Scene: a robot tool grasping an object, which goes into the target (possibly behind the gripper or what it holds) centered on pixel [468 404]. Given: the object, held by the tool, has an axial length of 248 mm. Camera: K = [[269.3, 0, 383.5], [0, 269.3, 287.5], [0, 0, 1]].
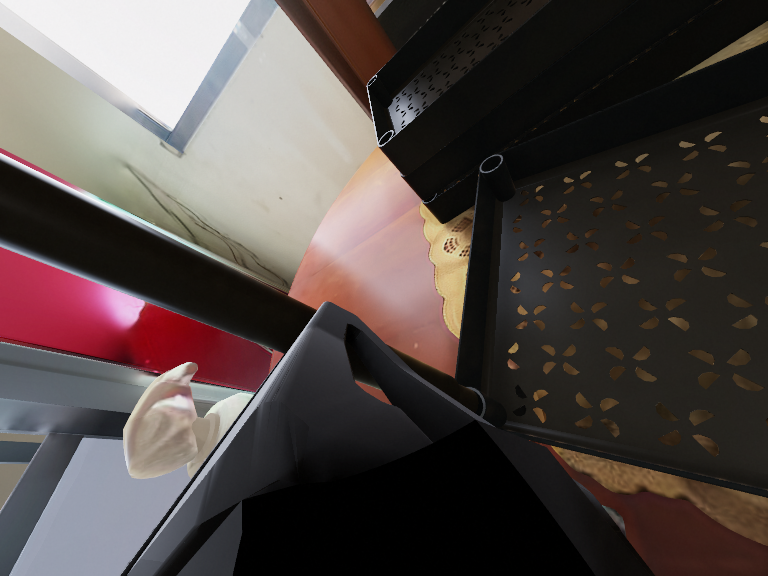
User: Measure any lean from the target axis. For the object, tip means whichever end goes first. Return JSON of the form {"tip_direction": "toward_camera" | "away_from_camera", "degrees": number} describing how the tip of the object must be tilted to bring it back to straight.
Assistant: {"tip_direction": "away_from_camera", "degrees": 11.6}
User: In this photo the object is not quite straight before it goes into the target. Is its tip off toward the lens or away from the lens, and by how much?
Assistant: Toward the lens, 11.6°
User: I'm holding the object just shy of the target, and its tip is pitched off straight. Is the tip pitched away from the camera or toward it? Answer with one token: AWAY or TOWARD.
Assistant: TOWARD
